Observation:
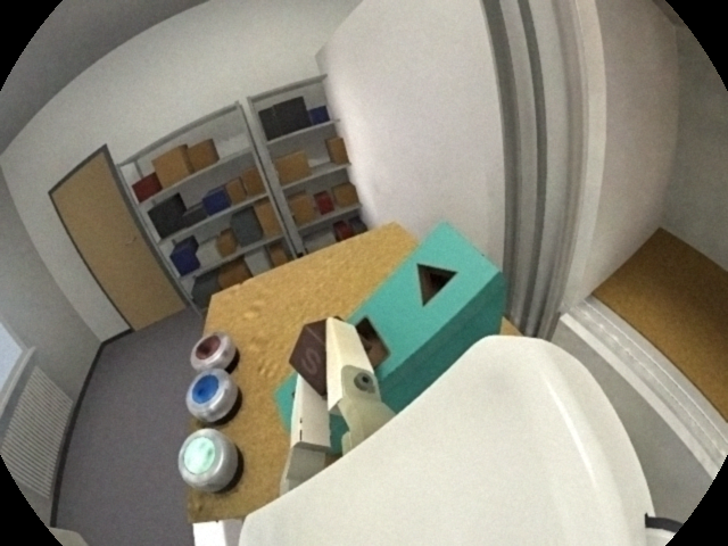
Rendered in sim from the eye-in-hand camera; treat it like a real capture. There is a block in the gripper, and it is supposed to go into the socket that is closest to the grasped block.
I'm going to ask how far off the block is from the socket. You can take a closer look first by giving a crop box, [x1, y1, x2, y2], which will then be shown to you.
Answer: [280, 290, 420, 430]
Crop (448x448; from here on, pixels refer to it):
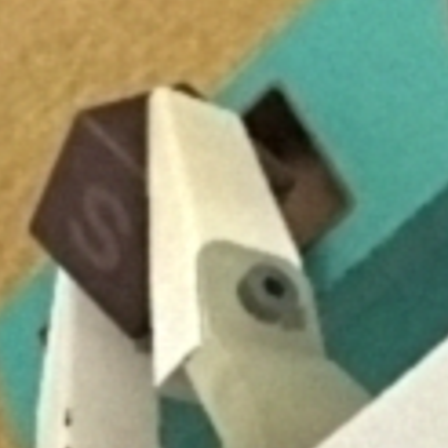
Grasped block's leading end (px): (210, 184)
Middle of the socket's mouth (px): (258, 191)
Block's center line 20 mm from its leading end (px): (145, 212)
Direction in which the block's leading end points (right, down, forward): [0.54, -0.05, 0.84]
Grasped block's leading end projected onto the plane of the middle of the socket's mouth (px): (260, 193)

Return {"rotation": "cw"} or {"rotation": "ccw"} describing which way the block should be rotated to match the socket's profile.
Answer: {"rotation": "cw"}

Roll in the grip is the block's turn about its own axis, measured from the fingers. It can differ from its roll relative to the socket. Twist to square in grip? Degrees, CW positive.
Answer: +7°

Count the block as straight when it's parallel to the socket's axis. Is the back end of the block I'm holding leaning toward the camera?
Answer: Yes.

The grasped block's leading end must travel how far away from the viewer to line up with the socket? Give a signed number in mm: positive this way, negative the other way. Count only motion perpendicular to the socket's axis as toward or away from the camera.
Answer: 1

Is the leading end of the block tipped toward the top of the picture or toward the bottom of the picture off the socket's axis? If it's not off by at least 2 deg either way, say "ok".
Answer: Up

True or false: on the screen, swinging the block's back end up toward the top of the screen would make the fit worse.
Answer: False

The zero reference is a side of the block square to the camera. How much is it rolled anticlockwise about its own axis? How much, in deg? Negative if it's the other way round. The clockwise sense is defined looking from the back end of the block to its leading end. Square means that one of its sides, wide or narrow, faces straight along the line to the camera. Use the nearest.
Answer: 30
